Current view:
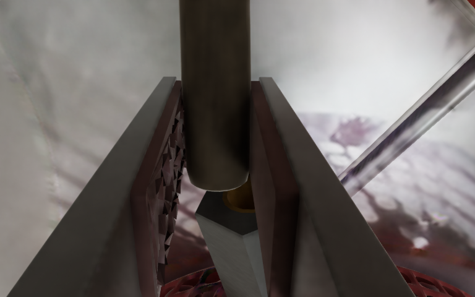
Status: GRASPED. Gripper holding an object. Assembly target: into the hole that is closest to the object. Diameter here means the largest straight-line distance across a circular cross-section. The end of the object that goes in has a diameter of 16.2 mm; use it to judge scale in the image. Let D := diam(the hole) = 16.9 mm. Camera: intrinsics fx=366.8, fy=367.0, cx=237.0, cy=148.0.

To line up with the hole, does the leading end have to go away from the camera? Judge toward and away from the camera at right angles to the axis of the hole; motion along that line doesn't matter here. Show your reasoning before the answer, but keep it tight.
Leading end at (218, 182), hole at (258, 188)
Gap along the axis ≈ 5.8 mm
Pushed straight in, it lands at (224, 200)
Its miss has a component of 1.6 px toward the camera
Scale that way ≈ 2.16 px/mm
Offset = 1.6 / 2.16 = 0.7 mm
So: yes

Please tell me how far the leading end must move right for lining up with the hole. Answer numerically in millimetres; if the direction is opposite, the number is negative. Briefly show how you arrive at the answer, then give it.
Leading end at (218, 182), hole at (258, 188)
Gap along the axis ≈ 5.8 mm
Pushed straight in, it lands at (224, 200)
Its miss has a component of 35.3 px left
Scale that way ≈ 3.81 px/mm
Offset = 35.3 / 3.81 = 9.3 mm
So: +9.3

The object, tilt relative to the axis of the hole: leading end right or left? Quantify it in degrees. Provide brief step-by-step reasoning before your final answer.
Leading end at (218, 182)
30 mm back along its center line: (216, 61)
If it were straight, that would be at (180, 70)
The difference has a component of 36.2 px right
At about 4.46 px/mm, that's 36.2 / 4.46 = 8.1 mm
Its tail end leans asin(8.1 / 30) = 16° that way, so its leading end points left
So: 16 deg left

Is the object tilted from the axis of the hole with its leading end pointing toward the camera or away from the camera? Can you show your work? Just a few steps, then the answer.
If it were straight, the object would be seen about 59° from end-on
It's seen about 69° from end-on
Its tail end leans 69 - 59 = 10° away from the camera, so its leading end points toward the camera
So: toward

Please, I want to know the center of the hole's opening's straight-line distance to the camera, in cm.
9.8 cm

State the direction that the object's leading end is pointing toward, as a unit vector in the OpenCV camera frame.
[0.01, 0.96, 0.27]

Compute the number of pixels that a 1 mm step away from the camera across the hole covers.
2.1

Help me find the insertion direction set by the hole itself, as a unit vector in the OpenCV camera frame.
[0.25, 0.85, 0.46]
